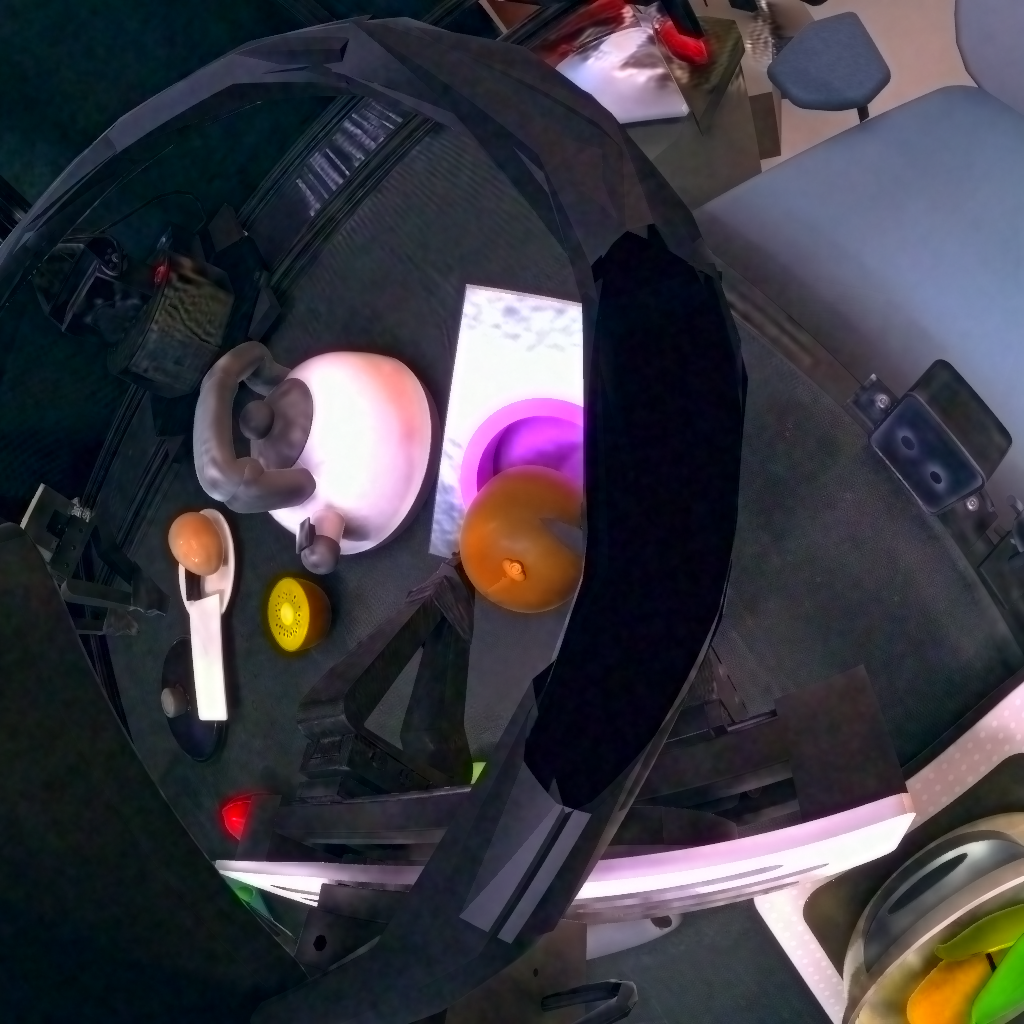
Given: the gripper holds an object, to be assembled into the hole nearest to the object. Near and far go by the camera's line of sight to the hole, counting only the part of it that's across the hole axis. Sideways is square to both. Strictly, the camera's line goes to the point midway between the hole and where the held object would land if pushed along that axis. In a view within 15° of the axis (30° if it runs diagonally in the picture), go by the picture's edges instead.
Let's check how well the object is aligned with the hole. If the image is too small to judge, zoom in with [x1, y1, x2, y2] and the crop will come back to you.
[330, 310, 700, 680]
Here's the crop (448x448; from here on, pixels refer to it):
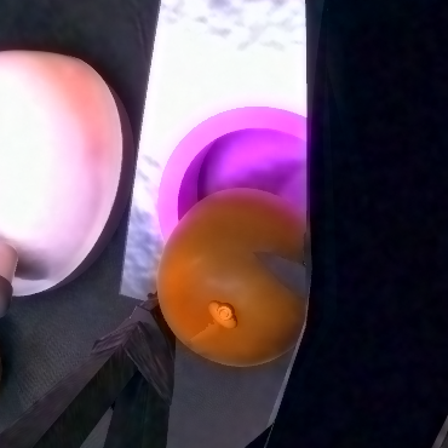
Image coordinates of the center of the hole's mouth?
(263,216)
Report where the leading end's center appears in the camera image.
(251,264)
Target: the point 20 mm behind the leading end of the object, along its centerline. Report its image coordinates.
(235,293)
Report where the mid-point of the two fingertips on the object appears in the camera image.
(243,258)
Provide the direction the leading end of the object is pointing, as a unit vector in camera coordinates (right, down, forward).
[0.25, -0.34, 0.91]
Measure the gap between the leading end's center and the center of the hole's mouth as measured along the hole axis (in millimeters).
0.4 mm
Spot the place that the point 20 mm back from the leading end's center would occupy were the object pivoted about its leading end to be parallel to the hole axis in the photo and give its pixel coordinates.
(235,293)
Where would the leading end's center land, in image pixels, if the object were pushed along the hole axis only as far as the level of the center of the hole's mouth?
(251,264)
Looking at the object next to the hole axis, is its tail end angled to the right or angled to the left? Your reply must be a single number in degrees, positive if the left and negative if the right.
0
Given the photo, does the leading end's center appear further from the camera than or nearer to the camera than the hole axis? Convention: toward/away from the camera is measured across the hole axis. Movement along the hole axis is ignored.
Further
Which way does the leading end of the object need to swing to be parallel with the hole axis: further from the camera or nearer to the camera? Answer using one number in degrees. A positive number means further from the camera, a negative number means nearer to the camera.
0
